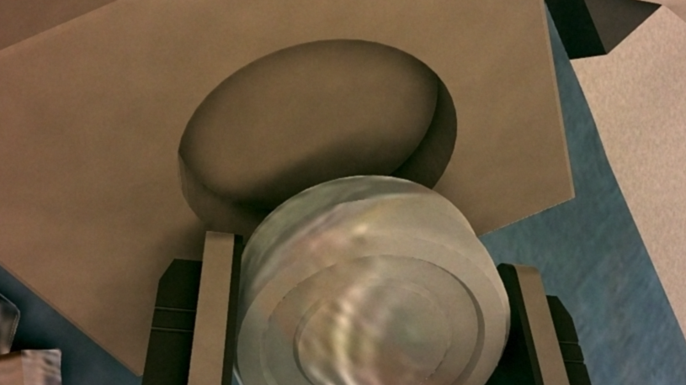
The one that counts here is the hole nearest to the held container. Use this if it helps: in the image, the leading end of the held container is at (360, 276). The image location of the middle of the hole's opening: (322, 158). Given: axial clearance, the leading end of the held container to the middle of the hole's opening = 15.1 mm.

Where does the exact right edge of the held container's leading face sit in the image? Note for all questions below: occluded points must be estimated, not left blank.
(475, 244)
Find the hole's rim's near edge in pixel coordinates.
(288, 46)
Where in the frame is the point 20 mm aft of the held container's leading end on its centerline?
(373, 340)
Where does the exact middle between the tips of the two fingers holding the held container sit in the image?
(367, 288)
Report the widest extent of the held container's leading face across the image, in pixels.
240 px
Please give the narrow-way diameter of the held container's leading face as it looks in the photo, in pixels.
192 px
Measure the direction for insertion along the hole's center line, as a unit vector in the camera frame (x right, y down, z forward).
[-0.26, -0.69, 0.68]
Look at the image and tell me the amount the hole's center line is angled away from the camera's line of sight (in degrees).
45°
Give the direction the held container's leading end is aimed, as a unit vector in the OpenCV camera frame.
[-0.14, -0.49, 0.86]
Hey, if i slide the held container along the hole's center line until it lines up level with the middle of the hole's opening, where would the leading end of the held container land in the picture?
(344, 224)
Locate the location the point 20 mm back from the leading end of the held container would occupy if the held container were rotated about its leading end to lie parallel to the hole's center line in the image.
(385, 357)
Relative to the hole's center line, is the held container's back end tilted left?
yes
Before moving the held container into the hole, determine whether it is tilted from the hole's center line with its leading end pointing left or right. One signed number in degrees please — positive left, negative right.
-4
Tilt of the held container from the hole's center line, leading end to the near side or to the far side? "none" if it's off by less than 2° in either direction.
far side
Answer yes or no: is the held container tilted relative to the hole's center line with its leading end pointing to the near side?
no
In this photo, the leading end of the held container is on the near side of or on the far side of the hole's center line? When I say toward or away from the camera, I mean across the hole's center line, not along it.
far side
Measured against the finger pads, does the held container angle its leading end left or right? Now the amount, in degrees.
0°
